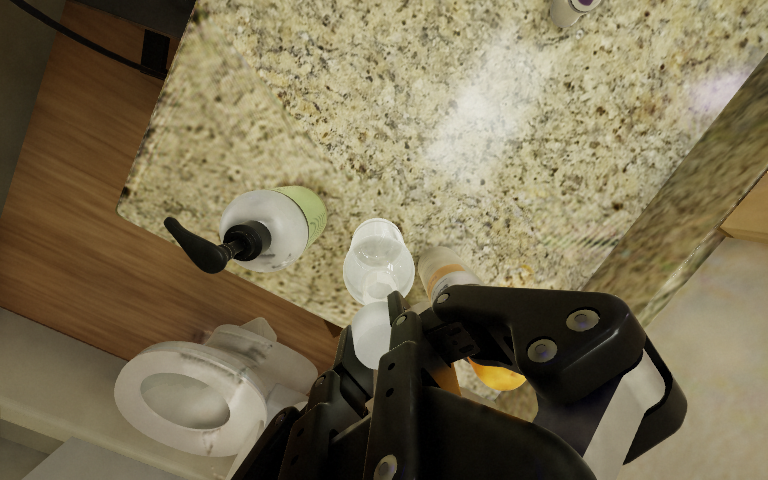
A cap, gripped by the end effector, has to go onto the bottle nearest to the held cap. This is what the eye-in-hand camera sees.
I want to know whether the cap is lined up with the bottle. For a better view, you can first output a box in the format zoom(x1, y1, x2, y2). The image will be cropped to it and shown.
zoom(310, 270, 430, 390)
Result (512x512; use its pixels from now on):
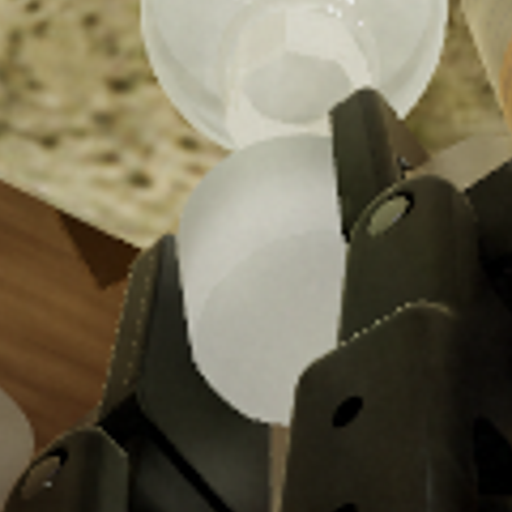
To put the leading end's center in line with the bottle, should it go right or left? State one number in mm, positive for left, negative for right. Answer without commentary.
-2.0
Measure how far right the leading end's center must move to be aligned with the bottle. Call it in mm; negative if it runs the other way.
2.0
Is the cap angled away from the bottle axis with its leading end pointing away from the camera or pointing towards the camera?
towards
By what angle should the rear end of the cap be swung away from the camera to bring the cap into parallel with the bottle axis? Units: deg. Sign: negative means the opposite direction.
-8
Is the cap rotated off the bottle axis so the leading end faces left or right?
left
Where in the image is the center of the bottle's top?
(300, 112)
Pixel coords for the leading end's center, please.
(290, 229)
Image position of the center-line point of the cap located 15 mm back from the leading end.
(311, 312)
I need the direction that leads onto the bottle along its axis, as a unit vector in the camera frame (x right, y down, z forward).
[-0.04, -0.23, 0.97]
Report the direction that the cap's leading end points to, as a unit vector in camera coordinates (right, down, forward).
[-0.18, -0.35, 0.92]
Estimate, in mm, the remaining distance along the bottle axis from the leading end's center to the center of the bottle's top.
33.7 mm
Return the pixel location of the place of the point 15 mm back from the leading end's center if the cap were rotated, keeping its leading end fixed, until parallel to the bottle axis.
(292, 298)
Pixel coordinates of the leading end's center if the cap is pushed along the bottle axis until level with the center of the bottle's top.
(287, 115)
